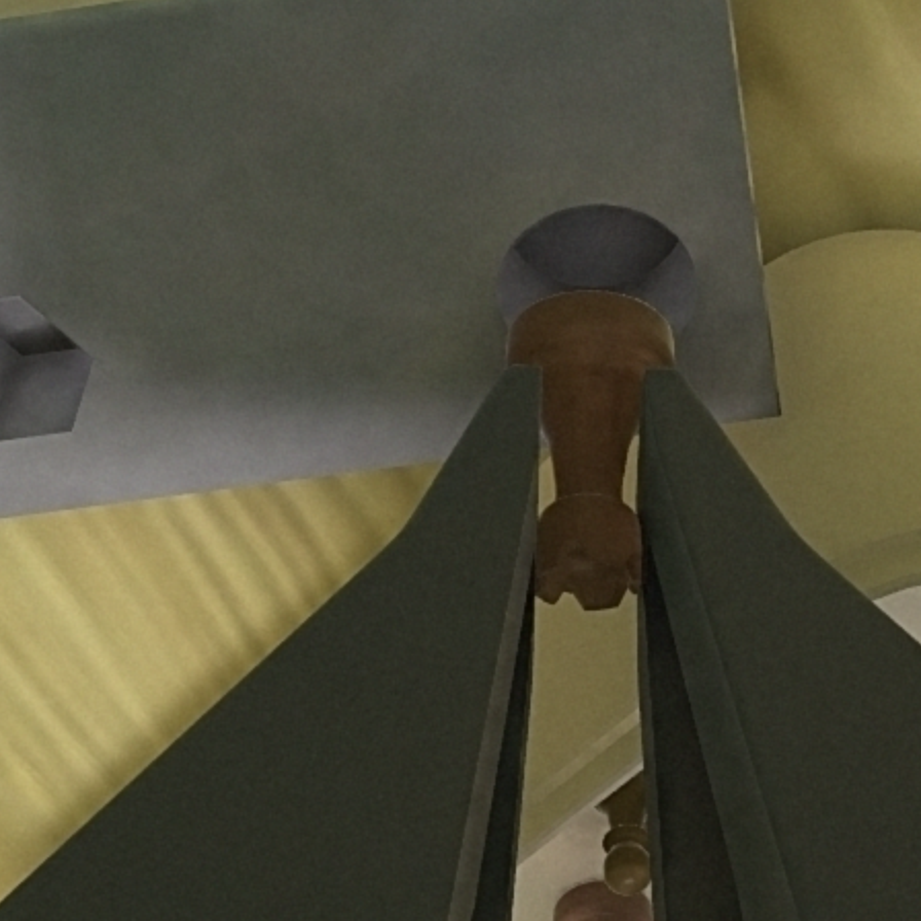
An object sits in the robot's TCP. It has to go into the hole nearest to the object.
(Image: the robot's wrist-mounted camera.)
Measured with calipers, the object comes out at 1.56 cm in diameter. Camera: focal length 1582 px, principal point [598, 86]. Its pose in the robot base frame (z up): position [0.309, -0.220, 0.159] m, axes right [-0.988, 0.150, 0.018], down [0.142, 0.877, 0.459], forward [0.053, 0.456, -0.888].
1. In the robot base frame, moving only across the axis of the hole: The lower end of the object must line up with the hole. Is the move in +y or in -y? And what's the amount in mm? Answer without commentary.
+y, 0.2 mm
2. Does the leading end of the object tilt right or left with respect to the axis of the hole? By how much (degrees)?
right, 1°
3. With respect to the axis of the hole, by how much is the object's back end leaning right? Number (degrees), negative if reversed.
-1
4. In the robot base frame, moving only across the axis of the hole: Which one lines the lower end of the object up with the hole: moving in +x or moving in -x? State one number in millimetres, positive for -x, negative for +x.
0.8
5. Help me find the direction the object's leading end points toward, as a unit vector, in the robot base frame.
[-0.07, -0.32, -0.95]
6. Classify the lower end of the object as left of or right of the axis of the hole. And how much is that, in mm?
left, 0.8 mm
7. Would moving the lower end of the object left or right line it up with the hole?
right
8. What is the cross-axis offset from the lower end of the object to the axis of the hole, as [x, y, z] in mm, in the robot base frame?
[-0.8, 0.2, 0.0]
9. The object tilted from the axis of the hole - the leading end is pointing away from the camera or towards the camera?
towards
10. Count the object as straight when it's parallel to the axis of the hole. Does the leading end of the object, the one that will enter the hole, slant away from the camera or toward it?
toward
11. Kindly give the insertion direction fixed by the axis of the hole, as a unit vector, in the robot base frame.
[0.00, 0.00, -1.00]
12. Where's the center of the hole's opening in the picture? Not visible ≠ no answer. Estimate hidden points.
[597, 290]
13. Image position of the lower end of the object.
[590, 338]
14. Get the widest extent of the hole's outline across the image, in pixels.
200 px
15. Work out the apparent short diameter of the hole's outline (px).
166 px
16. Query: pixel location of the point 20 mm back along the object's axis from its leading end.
[588, 534]
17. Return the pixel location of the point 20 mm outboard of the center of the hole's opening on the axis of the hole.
[601, 422]
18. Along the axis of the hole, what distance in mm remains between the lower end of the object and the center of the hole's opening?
8.0 mm
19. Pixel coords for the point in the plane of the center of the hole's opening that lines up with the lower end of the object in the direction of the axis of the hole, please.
[589, 289]
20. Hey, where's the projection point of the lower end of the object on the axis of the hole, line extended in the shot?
[598, 339]
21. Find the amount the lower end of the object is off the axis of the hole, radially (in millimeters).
0.8 mm
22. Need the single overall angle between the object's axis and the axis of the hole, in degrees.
19°
